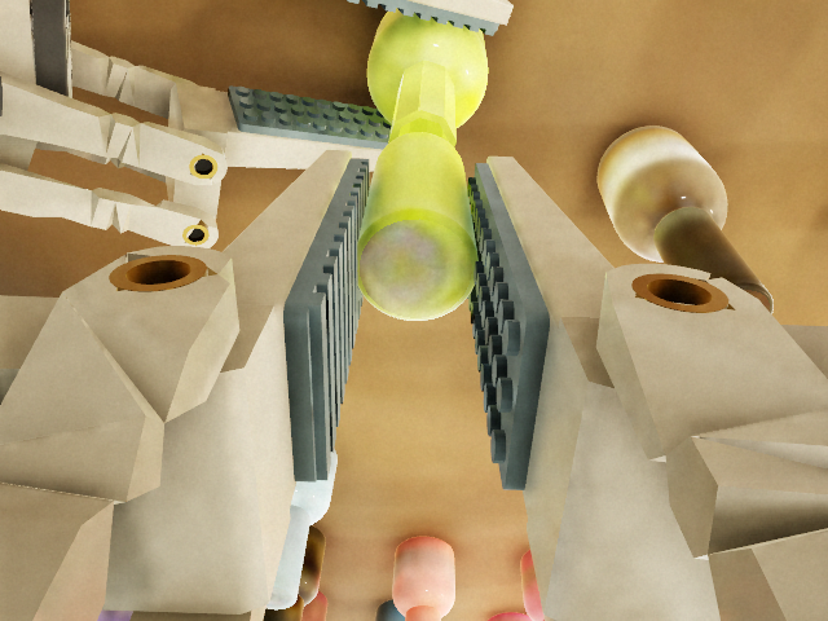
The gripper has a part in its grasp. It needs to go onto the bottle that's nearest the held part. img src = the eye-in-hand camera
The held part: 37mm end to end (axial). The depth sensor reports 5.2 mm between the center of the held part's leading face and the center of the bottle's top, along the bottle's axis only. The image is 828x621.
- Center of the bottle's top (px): (421, 143)
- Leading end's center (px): (419, 175)
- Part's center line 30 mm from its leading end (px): (416, 248)
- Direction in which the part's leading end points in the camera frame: [0.02, -0.54, 0.84]
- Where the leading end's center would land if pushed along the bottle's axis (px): (420, 163)

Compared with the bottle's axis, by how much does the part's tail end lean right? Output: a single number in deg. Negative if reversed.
1

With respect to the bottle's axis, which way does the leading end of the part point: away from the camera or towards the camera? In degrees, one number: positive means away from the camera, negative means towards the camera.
4

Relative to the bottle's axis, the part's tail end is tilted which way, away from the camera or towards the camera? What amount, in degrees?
Towards, 4°

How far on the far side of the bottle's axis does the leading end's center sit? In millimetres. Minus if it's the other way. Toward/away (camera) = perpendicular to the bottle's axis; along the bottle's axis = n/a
4.1
